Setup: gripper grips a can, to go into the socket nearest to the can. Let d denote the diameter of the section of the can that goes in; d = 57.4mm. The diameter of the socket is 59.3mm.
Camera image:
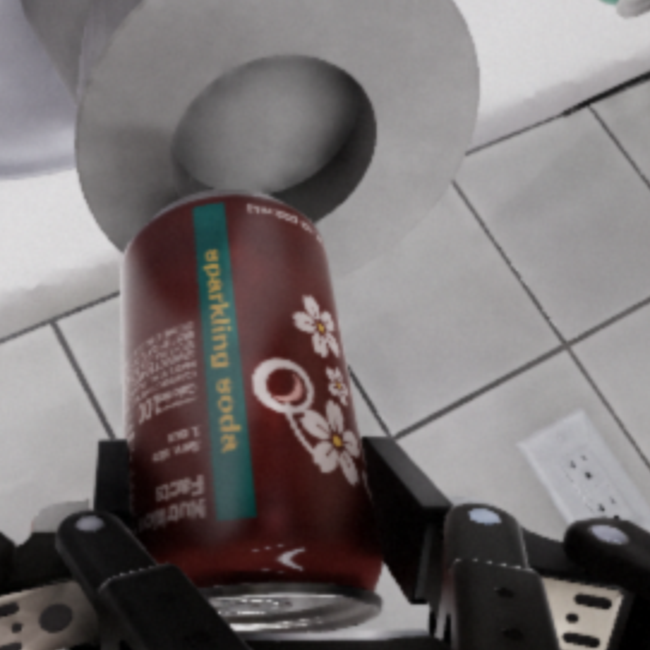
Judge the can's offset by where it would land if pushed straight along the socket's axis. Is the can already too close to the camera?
No
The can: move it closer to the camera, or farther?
Closer
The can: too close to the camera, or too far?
Too far
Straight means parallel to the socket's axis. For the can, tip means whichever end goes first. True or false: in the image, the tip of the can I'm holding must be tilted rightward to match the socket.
False
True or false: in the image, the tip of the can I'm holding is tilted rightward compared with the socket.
True
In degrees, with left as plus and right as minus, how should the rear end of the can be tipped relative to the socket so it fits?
-3°
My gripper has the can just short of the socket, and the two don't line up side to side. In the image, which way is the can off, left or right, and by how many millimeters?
Left, 19.0 mm
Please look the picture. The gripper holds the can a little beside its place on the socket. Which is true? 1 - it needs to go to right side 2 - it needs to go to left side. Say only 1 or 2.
1
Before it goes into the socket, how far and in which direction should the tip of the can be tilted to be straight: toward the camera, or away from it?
10° away from the camera
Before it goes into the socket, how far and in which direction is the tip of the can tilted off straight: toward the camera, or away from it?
10° toward the camera
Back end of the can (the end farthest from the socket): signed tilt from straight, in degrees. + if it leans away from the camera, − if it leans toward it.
10°
